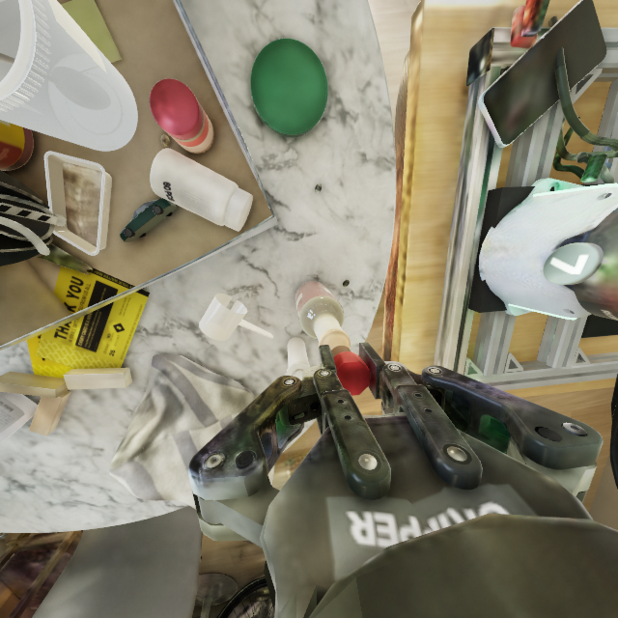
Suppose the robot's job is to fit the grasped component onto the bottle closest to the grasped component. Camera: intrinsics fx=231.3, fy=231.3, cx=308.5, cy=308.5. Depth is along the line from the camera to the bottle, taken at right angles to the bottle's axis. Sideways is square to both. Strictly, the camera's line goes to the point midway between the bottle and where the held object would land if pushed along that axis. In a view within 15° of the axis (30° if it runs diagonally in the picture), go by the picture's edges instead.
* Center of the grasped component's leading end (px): (346, 367)
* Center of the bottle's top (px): (340, 356)
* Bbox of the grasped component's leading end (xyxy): [328, 351, 363, 383]
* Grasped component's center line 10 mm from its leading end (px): (349, 375)
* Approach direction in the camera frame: [-0.11, -0.30, 0.95]
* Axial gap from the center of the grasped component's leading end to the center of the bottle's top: 19.1 mm
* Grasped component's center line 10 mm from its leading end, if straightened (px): (350, 376)
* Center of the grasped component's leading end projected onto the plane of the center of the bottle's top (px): (339, 354)
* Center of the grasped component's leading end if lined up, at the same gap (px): (347, 369)

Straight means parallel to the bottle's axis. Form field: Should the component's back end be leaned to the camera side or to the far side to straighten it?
The back end should be leaned 5° to the far side.

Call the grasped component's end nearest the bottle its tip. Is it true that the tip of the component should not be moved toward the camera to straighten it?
No
